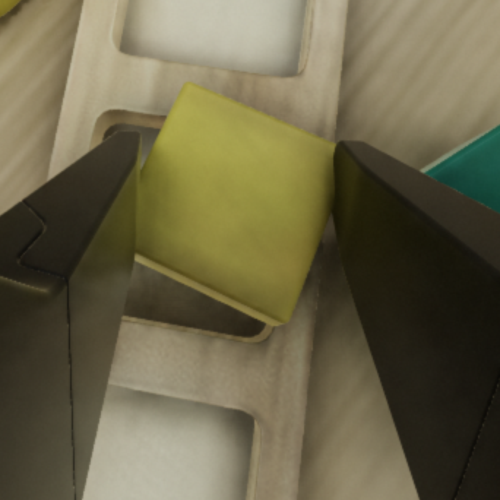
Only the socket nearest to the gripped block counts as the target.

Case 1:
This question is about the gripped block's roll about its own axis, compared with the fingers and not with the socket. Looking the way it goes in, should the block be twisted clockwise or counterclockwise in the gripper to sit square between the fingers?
It should be twisted counterclockwise in the gripper.
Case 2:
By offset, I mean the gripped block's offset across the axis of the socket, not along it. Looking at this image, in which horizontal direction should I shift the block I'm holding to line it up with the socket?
To the left.
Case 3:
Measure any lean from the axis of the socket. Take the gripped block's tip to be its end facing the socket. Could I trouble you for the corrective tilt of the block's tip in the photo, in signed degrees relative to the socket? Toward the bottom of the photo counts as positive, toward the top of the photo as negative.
-6°
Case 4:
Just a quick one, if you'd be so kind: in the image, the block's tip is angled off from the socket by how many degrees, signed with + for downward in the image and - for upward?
+6°
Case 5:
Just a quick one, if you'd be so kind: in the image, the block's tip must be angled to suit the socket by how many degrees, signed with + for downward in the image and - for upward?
-6°
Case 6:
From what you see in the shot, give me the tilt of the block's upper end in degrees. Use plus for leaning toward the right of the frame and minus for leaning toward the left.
3°
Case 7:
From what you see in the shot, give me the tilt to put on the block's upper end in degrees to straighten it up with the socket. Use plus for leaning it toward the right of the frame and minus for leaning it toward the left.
-3°
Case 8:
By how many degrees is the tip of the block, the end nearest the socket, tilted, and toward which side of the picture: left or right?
3° to the left
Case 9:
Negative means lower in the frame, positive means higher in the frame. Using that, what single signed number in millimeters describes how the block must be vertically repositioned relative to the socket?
-1.7 mm
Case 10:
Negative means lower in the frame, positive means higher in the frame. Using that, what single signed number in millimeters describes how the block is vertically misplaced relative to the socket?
+1.7 mm
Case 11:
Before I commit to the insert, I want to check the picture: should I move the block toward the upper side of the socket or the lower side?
Move it toward the lower side in the picture.
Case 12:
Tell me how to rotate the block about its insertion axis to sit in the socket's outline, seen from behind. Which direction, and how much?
Counterclockwise, 15 degrees
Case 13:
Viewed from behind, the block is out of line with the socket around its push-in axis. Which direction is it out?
Clockwise
